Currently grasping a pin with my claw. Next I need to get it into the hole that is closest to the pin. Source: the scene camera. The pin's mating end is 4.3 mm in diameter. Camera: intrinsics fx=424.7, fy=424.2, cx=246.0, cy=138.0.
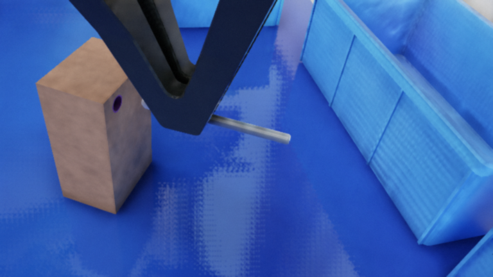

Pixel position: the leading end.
[142, 100]
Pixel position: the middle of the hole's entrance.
[117, 103]
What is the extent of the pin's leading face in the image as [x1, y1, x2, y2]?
[139, 94, 146, 107]
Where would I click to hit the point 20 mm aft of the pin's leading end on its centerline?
[201, 116]
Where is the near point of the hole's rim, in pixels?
[114, 102]
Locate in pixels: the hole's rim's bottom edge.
[115, 111]
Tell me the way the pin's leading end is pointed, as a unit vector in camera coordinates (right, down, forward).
[-0.95, -0.26, 0.18]
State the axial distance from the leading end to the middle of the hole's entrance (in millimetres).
9.5
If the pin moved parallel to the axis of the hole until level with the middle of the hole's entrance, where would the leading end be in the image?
[115, 92]
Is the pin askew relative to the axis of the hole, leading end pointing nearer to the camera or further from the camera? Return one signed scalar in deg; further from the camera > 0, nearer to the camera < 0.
+3
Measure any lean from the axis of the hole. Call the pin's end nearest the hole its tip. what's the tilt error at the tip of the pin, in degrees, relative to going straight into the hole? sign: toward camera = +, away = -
-3°
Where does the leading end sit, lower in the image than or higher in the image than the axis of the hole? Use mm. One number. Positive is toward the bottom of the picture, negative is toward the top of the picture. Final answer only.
-3.3
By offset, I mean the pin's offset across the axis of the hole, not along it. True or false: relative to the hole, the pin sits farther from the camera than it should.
False
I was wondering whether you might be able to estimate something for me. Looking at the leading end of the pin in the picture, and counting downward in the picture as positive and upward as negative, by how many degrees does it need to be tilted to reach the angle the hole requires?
-2°
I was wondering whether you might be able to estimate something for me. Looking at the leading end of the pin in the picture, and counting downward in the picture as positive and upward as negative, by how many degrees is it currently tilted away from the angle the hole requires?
+2°
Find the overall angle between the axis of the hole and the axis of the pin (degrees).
4
